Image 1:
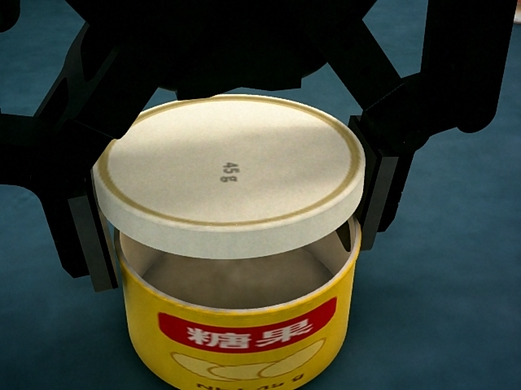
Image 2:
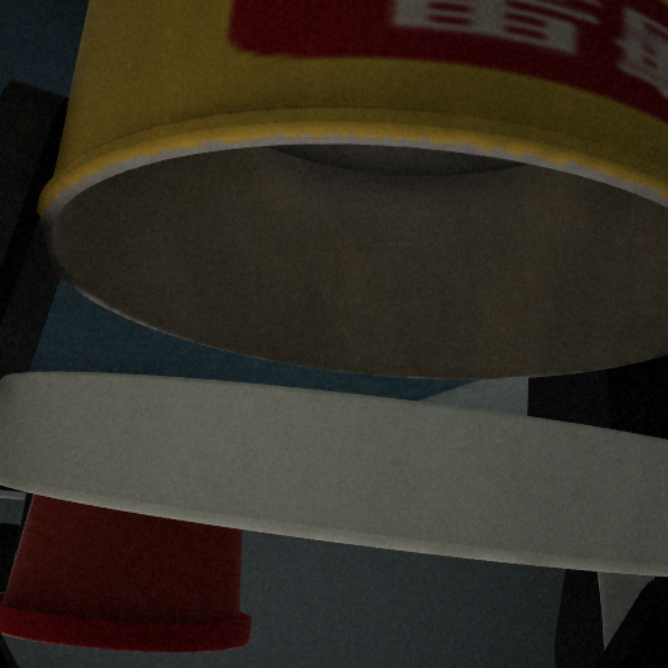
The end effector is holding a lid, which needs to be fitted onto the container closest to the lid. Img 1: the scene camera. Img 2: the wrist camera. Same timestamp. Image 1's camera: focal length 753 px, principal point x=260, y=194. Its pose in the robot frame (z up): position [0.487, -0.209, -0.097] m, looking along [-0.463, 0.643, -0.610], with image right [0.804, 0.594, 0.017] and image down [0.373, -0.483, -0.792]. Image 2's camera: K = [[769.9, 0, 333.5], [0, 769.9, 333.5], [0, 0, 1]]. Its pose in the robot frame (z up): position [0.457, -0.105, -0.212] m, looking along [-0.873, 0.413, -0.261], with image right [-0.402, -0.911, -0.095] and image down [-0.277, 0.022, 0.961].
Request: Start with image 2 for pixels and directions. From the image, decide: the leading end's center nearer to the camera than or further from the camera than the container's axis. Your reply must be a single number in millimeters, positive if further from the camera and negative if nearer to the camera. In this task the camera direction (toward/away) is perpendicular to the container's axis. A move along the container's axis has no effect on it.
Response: 4.8

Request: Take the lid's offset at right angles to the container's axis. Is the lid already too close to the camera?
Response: No

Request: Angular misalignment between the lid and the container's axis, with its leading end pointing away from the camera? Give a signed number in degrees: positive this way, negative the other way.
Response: -5

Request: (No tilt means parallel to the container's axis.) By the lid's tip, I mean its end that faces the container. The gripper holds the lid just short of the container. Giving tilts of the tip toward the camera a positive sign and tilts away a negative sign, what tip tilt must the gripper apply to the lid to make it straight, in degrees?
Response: -5°

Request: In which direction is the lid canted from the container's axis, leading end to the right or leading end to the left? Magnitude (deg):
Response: 2° right

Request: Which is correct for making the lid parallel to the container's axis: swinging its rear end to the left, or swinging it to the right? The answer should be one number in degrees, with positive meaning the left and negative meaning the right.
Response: -2
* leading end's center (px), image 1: x=230, y=178
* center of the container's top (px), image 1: x=237, y=223
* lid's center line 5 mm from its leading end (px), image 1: x=229, y=163
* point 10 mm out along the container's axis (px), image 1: x=237, y=196
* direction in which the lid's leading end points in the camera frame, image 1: [0.00, 0.84, 0.54]
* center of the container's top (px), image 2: x=383, y=306
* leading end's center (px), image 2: x=369, y=432
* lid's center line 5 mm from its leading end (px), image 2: x=364, y=479
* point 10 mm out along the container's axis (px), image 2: x=375, y=397
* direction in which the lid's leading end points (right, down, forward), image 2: [0.12, -0.98, 0.18]
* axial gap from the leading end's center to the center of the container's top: 13.1 mm
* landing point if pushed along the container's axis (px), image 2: x=379, y=318
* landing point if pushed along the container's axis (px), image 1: x=230, y=214
